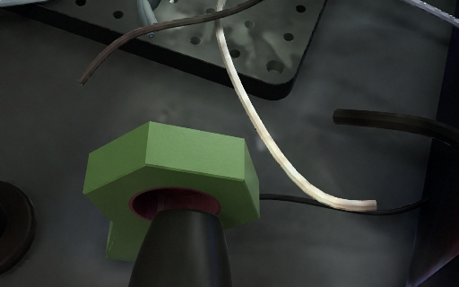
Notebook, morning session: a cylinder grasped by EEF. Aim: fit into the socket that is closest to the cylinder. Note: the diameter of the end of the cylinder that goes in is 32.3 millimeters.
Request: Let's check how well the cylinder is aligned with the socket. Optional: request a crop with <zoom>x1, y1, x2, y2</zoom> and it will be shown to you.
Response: <zoom>100, 107, 280, 287</zoom>
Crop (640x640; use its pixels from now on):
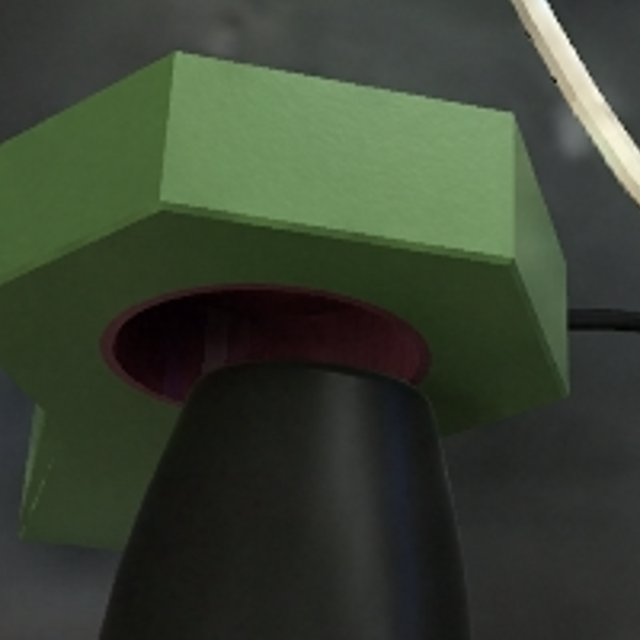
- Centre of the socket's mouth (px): [266, 357]
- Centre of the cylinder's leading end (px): [313, 386]
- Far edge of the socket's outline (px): [264, 416]
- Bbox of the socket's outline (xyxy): [113, 290, 417, 415]
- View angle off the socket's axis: 66°
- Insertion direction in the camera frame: [0.01, -0.86, 0.51]
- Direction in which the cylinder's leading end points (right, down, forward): [0.07, -0.93, 0.37]
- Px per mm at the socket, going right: 9.4
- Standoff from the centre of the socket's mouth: 4.0 mm
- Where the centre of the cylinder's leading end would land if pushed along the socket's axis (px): [315, 351]
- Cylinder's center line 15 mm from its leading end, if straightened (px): [306, 524]
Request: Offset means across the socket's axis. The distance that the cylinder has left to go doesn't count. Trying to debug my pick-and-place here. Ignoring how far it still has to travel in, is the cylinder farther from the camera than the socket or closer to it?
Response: Closer
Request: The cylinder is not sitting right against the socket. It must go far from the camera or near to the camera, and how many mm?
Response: Far from the camera, by 2.2 mm.
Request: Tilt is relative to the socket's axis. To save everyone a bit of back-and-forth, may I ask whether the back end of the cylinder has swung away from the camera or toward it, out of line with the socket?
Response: Away
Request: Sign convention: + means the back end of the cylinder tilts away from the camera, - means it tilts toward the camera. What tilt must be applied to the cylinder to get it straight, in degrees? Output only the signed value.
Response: -9
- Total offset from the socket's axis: 5.6 mm
